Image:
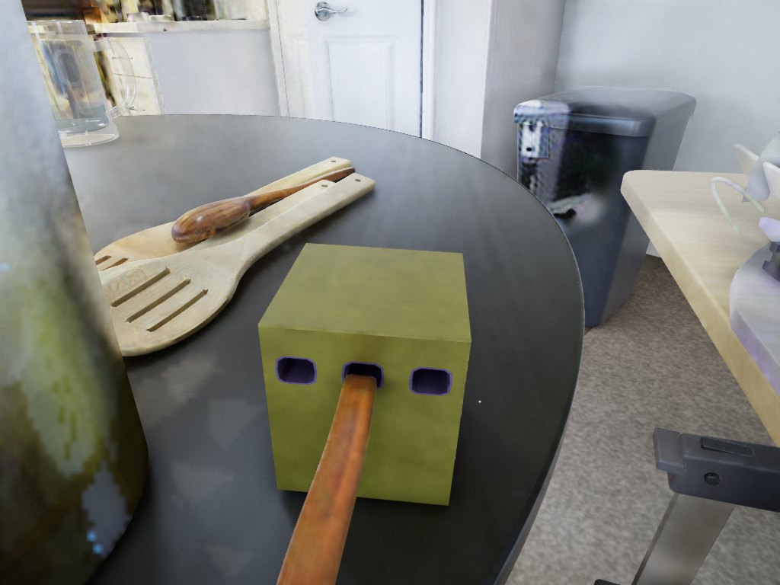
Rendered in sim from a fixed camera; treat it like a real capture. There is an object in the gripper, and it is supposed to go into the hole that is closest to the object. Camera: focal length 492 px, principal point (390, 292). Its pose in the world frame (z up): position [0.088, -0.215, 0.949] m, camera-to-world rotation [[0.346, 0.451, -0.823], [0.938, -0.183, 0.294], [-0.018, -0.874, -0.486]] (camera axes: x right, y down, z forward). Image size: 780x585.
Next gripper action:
Swing the object's back end 7 degrees away from the camera, pivoting on its leading end. Shift the object 2 mm towards the camera. Then slide it straight in.
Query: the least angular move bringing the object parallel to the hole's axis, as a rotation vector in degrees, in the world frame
[3, 7, 0]
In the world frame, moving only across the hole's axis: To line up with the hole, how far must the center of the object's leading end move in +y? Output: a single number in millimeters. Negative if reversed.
1
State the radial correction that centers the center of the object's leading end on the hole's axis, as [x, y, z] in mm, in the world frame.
[0.2, 0.5, 2.0]
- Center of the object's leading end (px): (360, 383)
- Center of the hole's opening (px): (362, 376)
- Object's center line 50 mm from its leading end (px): (325, 521)
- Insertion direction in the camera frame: [0.09, -0.49, 0.87]
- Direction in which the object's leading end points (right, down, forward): [0.08, -0.37, 0.93]
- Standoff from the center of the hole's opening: 1 mm
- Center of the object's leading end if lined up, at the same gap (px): (362, 377)
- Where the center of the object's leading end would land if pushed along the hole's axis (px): (361, 381)
